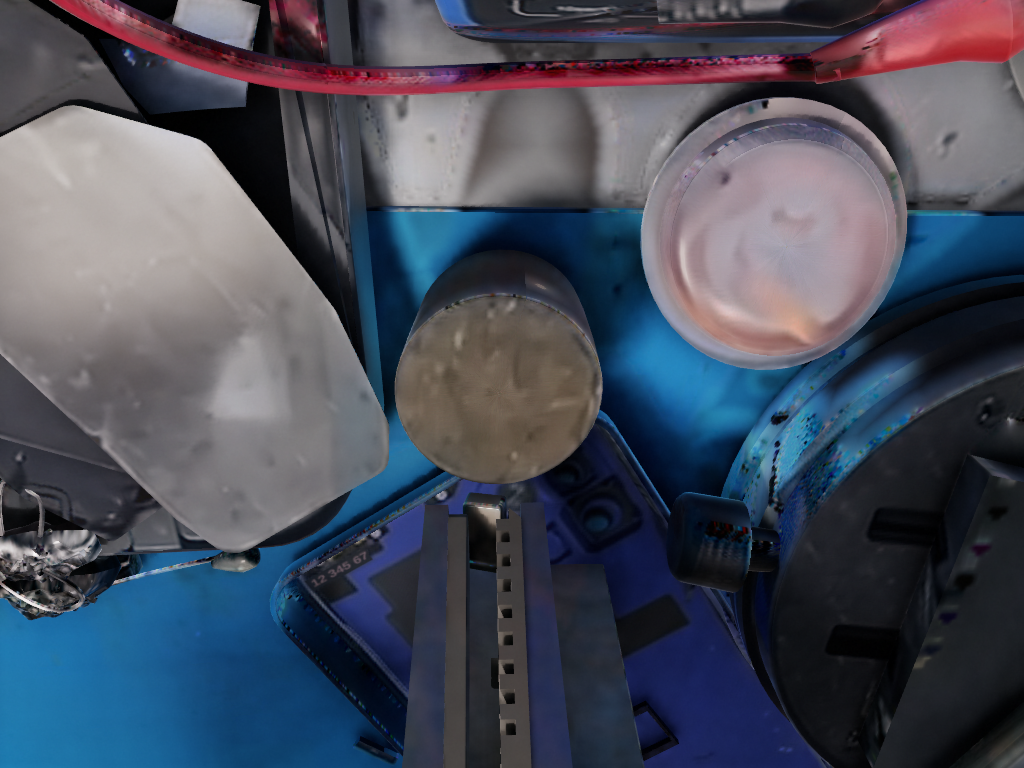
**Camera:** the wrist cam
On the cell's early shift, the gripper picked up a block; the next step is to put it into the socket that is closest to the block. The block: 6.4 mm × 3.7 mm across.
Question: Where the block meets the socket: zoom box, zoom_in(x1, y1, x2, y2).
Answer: zoom_in(300, 440, 600, 740)
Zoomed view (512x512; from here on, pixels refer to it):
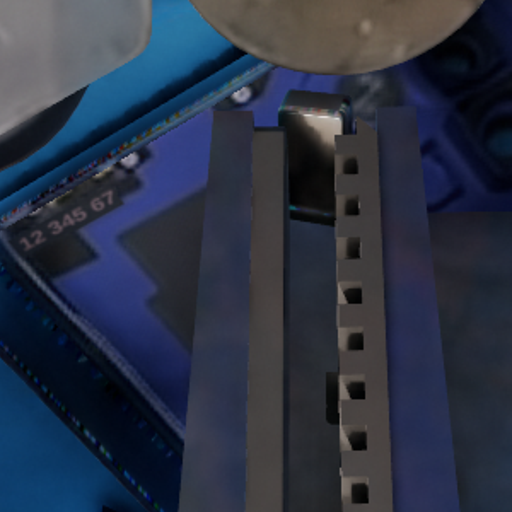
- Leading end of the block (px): [316, 214]
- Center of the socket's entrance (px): [376, 396]
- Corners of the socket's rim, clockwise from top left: [326, 371], [423, 370], [428, 423], [326, 424]
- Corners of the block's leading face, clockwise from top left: [289, 199], [353, 207], [345, 230], [280, 222]
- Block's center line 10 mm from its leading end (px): [316, 125]
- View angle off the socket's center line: 48°
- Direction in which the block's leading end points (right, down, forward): [-0.01, 0.92, 0.40]
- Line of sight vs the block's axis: 55°

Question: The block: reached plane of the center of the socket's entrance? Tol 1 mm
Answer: No
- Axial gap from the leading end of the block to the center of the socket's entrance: 24 mm
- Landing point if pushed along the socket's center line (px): [319, 410]

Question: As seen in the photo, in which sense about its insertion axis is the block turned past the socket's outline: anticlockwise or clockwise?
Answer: clockwise

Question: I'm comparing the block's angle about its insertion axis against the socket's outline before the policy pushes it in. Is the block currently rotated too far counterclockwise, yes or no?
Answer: No.

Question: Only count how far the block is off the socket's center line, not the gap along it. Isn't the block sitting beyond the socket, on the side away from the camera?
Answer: No

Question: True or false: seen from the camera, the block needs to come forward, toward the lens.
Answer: False

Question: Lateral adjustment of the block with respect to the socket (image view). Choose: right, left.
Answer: Right

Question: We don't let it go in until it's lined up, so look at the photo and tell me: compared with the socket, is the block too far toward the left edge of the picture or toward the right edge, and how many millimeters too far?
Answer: Toward the left edge, 6 mm

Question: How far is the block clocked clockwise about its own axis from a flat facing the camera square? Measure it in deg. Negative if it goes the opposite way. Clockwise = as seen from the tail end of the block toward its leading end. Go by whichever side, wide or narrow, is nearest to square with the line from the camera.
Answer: 13

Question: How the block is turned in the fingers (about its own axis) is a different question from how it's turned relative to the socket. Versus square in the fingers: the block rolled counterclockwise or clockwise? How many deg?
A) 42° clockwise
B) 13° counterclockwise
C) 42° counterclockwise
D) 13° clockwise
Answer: D

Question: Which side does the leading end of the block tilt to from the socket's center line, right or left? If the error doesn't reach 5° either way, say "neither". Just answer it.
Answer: neither

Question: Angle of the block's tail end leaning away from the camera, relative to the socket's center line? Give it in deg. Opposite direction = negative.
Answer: 0
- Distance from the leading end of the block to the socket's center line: 6 mm
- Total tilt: 0°
